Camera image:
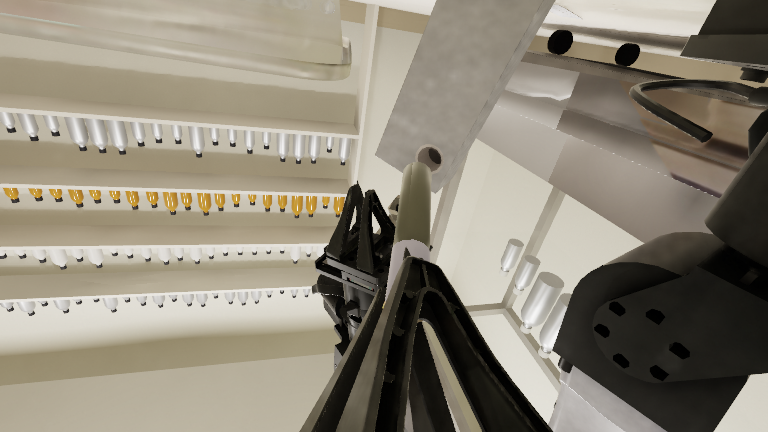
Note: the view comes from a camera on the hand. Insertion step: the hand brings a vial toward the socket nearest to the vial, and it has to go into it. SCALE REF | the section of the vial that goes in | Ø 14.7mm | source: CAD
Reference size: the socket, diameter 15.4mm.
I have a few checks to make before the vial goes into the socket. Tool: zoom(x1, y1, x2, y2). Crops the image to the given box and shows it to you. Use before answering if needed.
zoom(310, 40, 520, 250)
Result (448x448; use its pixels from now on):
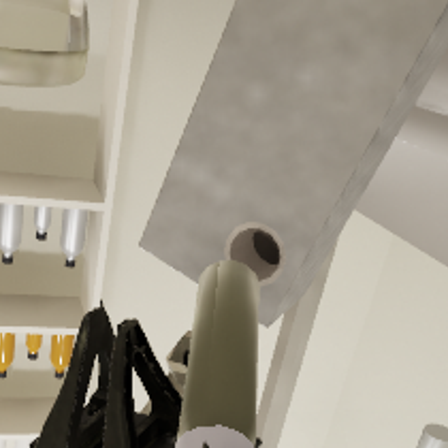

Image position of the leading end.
[228, 284]

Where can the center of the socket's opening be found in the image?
[254, 254]

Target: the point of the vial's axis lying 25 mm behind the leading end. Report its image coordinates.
[223, 349]

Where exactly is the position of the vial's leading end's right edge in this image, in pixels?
[259, 282]

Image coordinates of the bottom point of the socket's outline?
[253, 281]

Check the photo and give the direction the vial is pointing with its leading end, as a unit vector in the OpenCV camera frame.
[0.12, -0.64, 0.76]

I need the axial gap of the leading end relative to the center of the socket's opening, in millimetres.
35

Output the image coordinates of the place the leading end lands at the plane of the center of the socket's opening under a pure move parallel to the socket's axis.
[280, 248]

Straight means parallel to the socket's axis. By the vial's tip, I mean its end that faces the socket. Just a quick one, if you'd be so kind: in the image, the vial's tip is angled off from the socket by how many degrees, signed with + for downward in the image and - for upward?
-15°

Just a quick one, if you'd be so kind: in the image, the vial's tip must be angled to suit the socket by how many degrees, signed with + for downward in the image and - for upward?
+15°

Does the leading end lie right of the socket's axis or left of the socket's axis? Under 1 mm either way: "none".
right

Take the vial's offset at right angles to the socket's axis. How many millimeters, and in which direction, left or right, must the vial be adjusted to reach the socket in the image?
7 mm, left

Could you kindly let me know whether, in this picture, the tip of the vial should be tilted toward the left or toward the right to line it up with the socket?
The tip should be tilted toward the right.

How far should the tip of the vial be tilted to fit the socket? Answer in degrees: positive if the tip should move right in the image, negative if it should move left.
+21°

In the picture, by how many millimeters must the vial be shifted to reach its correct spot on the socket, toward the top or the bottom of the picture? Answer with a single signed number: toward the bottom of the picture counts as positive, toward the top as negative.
+3 mm

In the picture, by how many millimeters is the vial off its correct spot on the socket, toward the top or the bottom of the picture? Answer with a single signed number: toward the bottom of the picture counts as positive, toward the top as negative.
-3 mm
